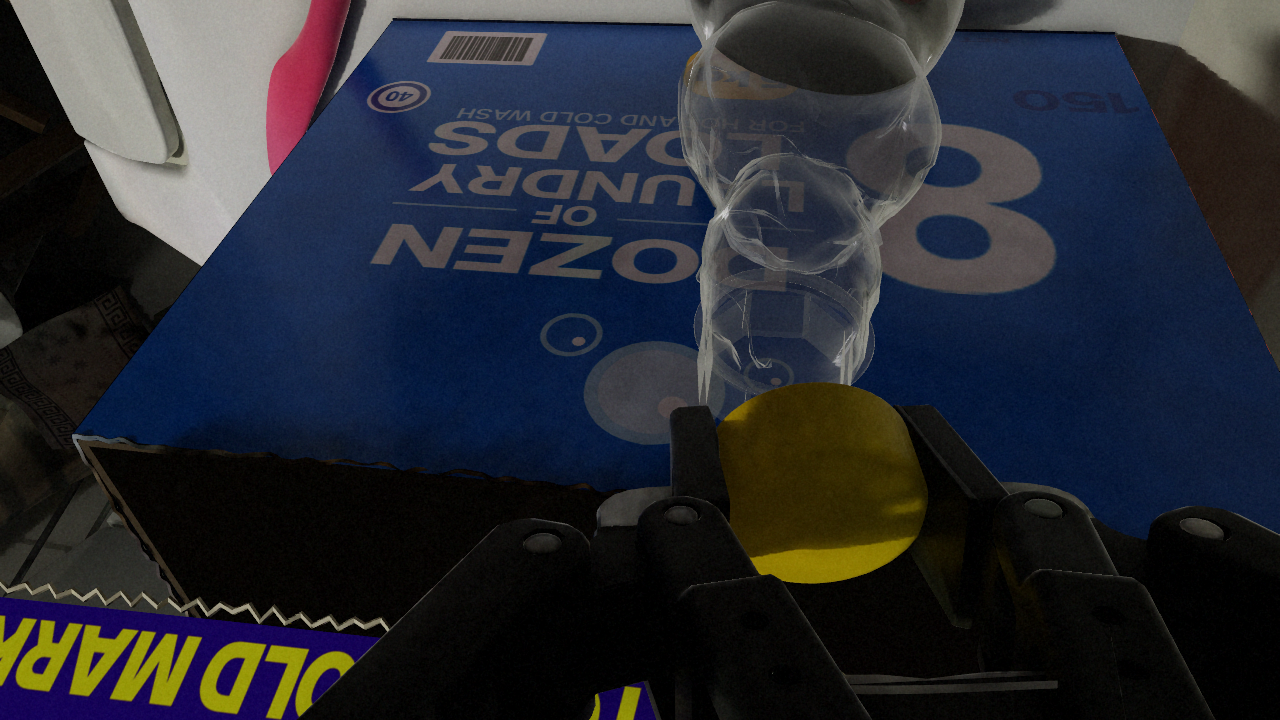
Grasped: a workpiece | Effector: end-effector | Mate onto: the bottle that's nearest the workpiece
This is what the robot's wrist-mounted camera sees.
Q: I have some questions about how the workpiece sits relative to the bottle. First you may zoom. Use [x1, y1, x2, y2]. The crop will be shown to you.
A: [610, 160, 1070, 620]
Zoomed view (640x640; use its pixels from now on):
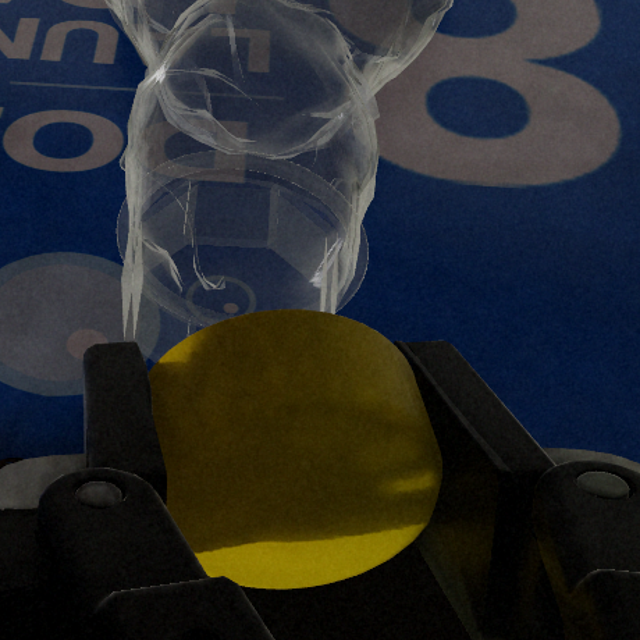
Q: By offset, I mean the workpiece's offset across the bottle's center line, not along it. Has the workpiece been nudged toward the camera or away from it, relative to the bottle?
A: Toward it
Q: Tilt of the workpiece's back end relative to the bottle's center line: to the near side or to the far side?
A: near side
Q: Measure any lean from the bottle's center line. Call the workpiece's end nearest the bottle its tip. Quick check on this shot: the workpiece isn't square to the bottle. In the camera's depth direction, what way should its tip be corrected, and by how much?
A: Toward the camera, 3°
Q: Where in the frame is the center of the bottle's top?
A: (227,316)
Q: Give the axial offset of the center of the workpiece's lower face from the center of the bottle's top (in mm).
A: 16.8
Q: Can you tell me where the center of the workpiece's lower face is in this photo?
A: (273,410)
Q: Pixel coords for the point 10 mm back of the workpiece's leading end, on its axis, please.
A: (287,471)
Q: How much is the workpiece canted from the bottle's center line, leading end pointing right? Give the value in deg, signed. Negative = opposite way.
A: -11
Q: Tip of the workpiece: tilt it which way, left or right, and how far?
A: 11° to the right
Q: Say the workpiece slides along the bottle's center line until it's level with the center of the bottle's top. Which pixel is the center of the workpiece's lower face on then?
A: (279,315)
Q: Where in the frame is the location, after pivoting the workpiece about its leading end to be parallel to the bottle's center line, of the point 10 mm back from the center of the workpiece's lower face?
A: (270,473)
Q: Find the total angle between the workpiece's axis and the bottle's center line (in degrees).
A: 12
